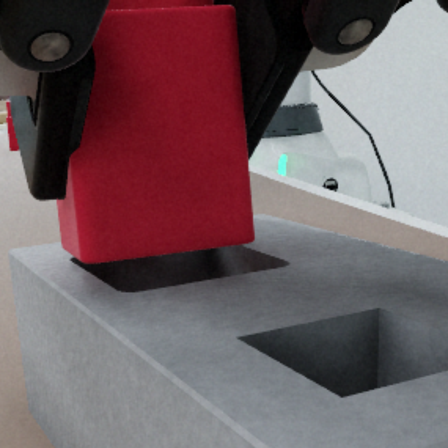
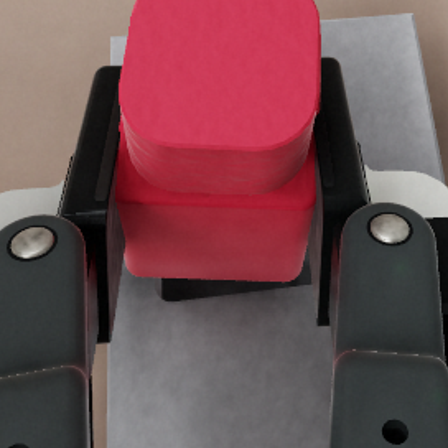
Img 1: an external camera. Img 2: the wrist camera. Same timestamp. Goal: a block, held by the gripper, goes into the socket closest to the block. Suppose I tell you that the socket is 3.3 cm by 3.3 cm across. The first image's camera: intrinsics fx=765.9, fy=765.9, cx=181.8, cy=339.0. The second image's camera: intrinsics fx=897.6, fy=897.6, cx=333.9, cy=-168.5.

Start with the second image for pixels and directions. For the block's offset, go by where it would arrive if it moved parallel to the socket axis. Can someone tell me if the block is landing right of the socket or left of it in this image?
It's landing left of it.
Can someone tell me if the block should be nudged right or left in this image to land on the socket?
It should be nudged right.
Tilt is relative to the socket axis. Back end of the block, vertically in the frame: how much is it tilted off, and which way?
6°, up
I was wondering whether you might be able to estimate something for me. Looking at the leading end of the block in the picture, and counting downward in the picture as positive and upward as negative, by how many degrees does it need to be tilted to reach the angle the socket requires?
-6°
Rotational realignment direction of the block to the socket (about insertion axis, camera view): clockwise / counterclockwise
counterclockwise
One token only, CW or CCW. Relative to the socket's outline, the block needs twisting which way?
CCW
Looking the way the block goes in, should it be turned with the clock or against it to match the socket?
Against it
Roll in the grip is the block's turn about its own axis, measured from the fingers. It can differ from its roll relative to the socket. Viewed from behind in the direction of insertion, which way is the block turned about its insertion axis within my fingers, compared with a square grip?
Clockwise
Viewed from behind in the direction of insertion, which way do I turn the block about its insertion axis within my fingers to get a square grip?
Anticlockwise
